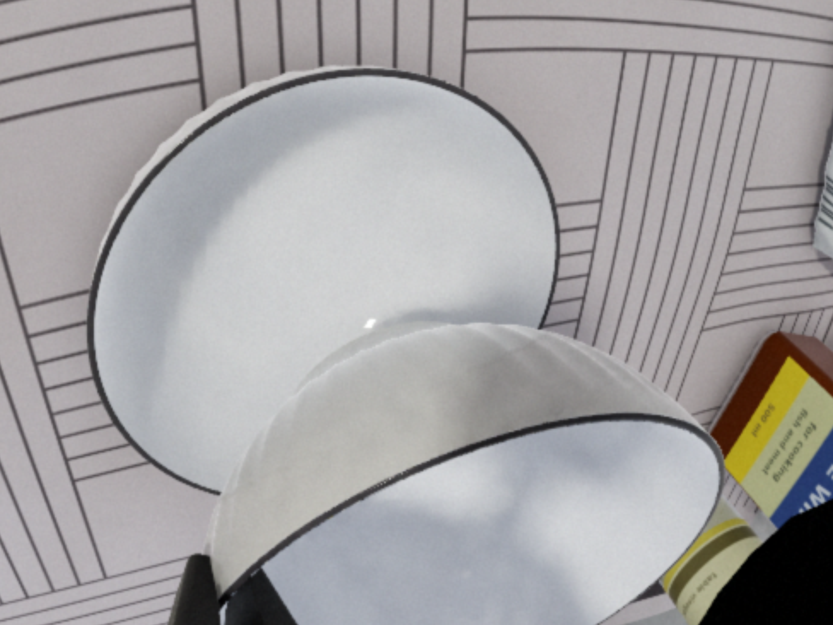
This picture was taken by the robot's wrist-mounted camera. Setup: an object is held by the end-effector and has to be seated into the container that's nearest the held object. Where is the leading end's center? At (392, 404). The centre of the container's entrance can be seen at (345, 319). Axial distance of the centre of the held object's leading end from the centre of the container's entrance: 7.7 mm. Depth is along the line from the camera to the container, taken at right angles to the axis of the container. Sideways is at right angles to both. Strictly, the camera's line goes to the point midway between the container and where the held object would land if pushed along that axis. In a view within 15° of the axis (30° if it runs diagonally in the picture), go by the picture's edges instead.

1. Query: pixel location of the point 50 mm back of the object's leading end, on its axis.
(467, 583)
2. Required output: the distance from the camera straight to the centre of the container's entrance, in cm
17.6 cm
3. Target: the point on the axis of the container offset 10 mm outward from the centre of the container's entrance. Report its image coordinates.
(361, 343)
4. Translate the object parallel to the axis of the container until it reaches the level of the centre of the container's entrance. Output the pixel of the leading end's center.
(380, 386)
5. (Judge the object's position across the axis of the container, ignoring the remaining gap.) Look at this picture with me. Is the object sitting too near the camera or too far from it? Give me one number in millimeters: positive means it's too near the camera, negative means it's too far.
-24.2 mm
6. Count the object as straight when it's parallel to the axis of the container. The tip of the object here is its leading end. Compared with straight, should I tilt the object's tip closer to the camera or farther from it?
Farther from the camera.
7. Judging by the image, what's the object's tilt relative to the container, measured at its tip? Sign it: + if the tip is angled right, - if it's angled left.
7.4°
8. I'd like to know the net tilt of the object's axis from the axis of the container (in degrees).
9.6 deg
